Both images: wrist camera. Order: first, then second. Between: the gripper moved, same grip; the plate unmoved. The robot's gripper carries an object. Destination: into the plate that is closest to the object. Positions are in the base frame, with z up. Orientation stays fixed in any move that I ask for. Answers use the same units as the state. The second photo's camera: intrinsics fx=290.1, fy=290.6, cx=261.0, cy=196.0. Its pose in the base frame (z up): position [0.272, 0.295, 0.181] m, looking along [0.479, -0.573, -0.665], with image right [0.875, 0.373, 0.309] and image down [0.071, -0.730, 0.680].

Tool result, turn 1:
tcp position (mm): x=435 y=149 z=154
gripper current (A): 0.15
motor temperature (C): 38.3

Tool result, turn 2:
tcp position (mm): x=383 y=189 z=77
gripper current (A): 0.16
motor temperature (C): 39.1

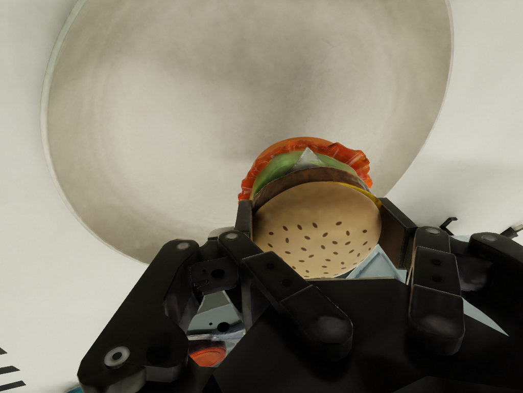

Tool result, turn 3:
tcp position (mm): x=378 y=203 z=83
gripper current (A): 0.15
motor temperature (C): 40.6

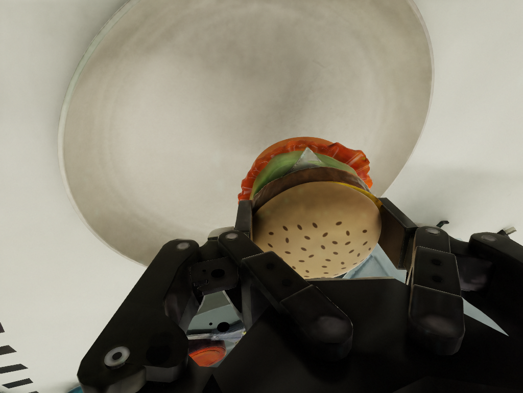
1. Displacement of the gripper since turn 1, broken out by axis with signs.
x=-57 y=54 z=-71
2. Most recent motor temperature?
40.6 C
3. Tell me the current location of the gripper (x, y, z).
x=378 y=203 z=83
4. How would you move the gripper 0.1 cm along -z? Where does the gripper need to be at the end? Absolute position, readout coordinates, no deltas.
x=378 y=203 z=82
